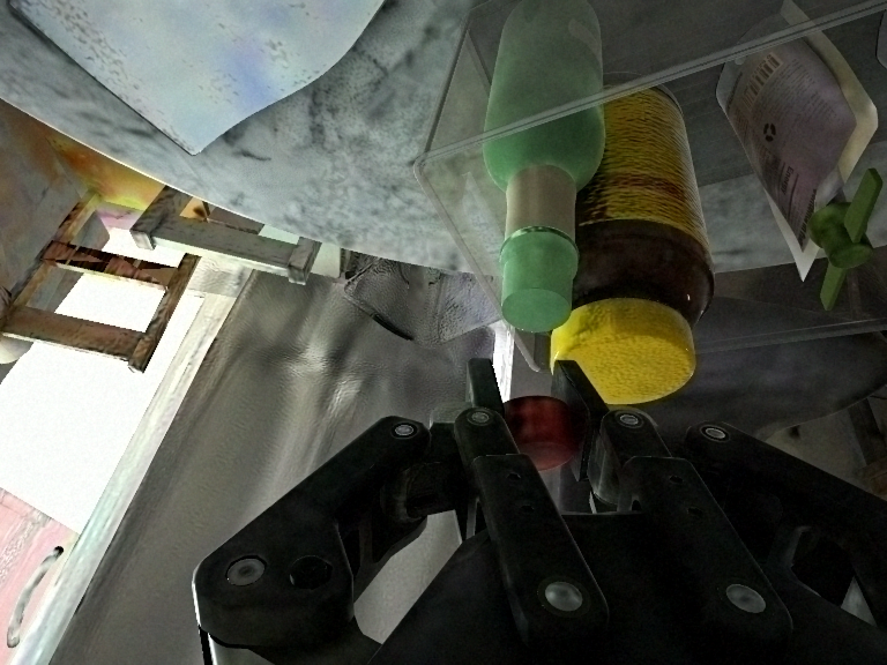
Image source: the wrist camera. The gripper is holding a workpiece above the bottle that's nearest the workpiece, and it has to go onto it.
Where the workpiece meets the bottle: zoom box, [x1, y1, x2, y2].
[400, 210, 700, 510]
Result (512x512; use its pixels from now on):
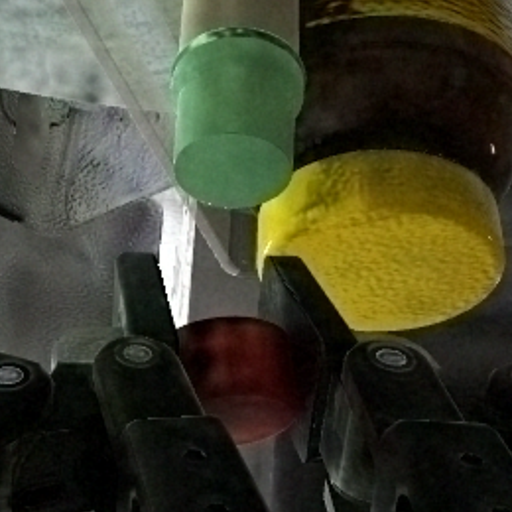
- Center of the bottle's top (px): (232, 172)
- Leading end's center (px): (219, 349)
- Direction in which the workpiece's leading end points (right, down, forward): [-0.03, -0.80, 0.60]
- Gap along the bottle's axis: 0.0299 m
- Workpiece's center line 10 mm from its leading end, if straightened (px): (216, 402)
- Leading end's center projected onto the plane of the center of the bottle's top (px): (227, 211)
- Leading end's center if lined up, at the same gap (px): (224, 314)
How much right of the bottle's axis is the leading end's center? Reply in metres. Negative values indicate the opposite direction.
-0.0005
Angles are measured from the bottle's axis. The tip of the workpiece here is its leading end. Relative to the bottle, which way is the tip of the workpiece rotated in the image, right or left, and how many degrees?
Left, 10 degrees
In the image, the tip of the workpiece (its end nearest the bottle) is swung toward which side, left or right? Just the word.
left
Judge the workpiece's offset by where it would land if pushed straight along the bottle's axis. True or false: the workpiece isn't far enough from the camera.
False
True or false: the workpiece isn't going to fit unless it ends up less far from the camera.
True
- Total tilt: 10°
